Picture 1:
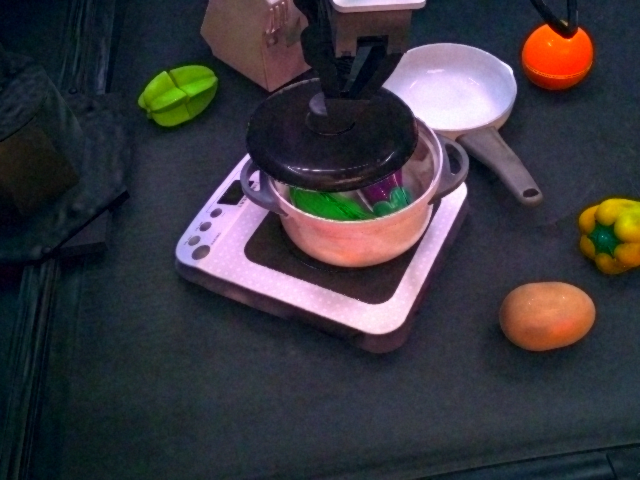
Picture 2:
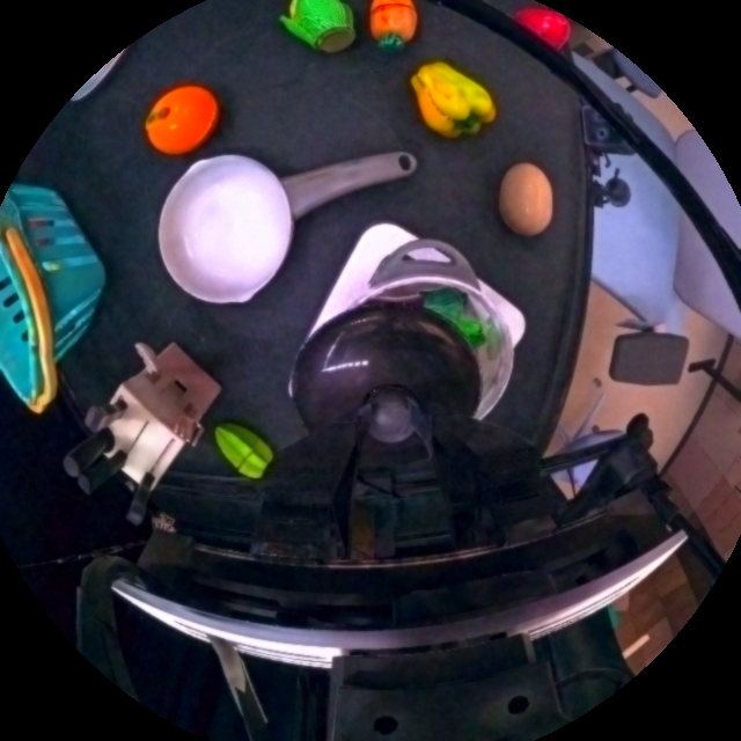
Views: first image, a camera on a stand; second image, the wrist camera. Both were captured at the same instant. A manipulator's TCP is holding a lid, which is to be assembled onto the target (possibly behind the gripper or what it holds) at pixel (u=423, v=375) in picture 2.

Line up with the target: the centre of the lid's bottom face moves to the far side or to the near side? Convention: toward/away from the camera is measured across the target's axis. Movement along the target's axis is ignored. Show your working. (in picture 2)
Picture 2: leading end at [387, 396], target at [423, 375]
Picture 1: leading end at [331, 133], target at [352, 156]
Let g be the gap along the axis, d the offset away from picture 2's camera, and s the offset to the right in picture 2
s ≈ -23.2 mm
In picture 2 it looks 5.1 mm out along the axis: 0.55 g + 0.83 d + 0.11 s = 5.1
In picture 1 it looks 15.8 mm out along the axis: 0.73 g - 0.19 d - 0.65 s = 15.8
Solving: g = 2.9 mm, d = 7.3 mm
=> Near side
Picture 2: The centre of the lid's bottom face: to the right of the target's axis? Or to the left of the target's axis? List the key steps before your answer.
Leading end at [387, 396], target at [423, 375]
Gap along the axis ≈ 2.7 mm
Pushed straight on, it lands at [387, 393]
Its miss has a component of 39.1 px left
Scale that way ≈ 1.68 px/mm
Offset = 39.1 / 1.68 = 23.3 mm
=> Left
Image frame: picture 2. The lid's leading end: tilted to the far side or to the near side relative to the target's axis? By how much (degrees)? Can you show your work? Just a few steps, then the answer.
If it were straight, the lid would be seen about 36° from end-on
It's seen about 34° from end-on
Its tail end leans 36 - 34 = 2° to the near side, so its leading end points to the far side
=> Far side, 2°
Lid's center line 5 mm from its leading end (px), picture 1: [331, 127]
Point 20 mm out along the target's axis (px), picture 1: [351, 132]
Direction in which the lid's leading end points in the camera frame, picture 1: [0.05, 0.66, 0.75]
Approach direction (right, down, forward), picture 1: [0.08, 0.64, 0.76]
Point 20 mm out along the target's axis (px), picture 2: [430, 395]
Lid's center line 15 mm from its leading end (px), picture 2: [389, 411]
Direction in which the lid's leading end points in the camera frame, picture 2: [0.01, -0.48, 0.88]
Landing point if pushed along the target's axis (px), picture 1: [331, 136]
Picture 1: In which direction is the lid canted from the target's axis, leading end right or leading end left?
Left
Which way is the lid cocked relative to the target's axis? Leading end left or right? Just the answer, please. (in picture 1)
Left
